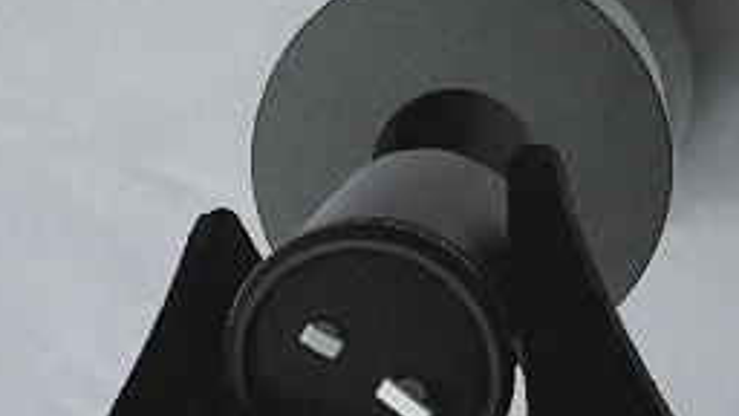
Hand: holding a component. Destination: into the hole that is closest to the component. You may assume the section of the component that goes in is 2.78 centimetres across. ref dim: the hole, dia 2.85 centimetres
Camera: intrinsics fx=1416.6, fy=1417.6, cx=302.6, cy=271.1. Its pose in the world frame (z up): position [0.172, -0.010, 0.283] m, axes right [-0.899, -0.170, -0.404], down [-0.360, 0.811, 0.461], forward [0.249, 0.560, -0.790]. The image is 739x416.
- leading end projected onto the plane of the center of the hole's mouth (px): [480, 160]
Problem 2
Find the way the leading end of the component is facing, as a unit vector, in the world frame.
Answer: [0.13, 0.27, -0.95]
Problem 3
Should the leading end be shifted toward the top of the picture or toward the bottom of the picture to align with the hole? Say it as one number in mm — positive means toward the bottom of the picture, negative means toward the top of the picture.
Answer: 2.3
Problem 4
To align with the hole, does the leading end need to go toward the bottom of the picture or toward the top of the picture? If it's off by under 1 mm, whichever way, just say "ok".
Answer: down
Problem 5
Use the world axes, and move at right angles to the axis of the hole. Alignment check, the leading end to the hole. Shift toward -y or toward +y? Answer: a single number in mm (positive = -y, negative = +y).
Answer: -3.2
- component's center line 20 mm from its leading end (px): [403, 300]
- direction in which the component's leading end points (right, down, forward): [0.23, -0.26, 0.94]
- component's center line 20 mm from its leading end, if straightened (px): [405, 300]
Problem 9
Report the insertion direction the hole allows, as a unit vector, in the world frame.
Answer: [0.13, 0.28, -0.95]
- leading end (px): [429, 255]
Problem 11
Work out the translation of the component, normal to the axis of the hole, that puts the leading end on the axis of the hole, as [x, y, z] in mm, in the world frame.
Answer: [3.4, 3.2, 1.4]
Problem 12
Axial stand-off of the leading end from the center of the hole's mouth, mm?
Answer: Hard to tell from nearly end-on: probably 53 to 79 mm. A look from the side would help.
